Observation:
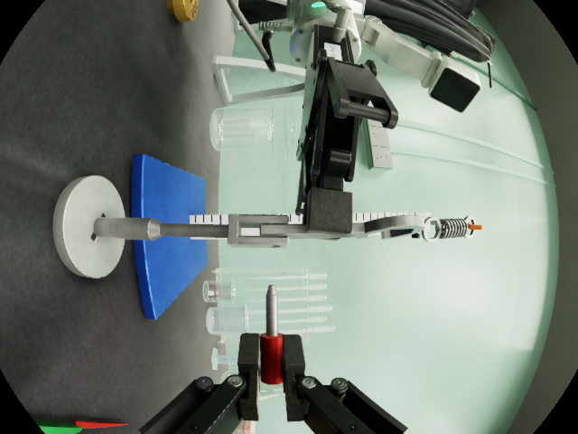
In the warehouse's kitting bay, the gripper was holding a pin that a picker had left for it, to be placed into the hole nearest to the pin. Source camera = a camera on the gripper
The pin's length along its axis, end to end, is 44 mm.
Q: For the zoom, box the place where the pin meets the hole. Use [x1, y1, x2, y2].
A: [200, 220, 340, 360]
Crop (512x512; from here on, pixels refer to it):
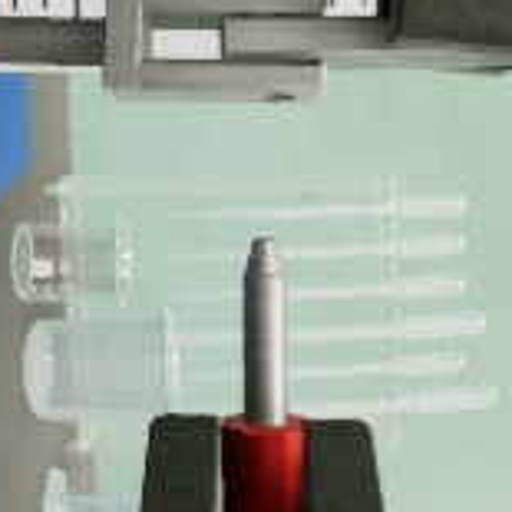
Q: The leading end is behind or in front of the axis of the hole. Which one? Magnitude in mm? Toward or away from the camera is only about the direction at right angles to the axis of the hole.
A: Can't tell exactly from this view: probably between 6 mm in front and 6 mm behind. I'd look again from closer, or from another side.
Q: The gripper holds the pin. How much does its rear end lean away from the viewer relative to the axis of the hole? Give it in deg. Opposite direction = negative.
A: +1.1
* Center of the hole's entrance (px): (266, 96)
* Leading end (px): (264, 238)
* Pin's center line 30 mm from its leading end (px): (265, 486)
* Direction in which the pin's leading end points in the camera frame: [0.00, -0.97, 0.25]
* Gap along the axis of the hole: 17 mm
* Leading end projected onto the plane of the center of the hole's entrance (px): (264, 92)
